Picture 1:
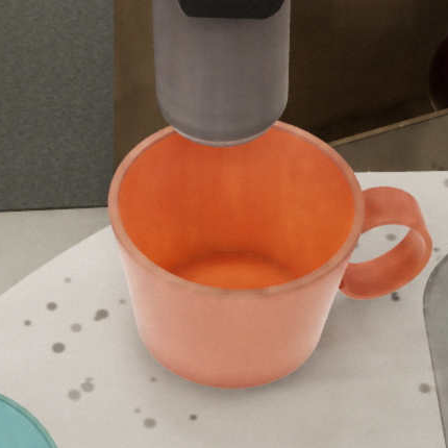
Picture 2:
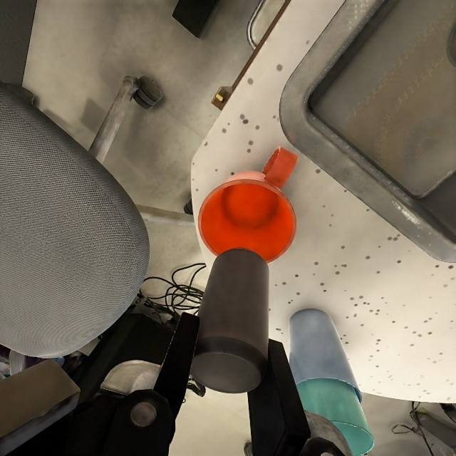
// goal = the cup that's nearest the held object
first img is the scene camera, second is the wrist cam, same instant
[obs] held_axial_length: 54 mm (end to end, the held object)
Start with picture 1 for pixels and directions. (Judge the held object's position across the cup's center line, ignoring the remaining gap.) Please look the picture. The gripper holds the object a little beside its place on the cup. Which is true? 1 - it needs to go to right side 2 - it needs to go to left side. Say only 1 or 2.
1
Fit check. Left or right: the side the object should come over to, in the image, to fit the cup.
Right
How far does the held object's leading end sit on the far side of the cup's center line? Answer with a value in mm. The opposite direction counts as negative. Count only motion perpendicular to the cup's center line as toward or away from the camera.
-3.7
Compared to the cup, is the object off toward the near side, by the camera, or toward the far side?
Toward the near side, 3.7 mm.
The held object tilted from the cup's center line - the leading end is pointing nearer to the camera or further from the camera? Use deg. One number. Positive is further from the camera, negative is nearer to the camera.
+1
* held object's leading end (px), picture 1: [222, 108]
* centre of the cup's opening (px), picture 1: [236, 200]
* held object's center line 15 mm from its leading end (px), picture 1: [221, 55]
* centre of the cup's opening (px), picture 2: [245, 227]
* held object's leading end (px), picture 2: [241, 266]
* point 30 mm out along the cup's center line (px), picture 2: [241, 256]
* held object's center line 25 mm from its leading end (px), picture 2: [235, 305]
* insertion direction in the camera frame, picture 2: [0.13, -0.48, 0.87]
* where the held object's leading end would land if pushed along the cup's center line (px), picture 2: [245, 235]
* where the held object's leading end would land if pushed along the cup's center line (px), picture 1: [216, 210]
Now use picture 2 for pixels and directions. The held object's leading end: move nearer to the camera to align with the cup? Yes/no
yes
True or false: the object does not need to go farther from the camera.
True
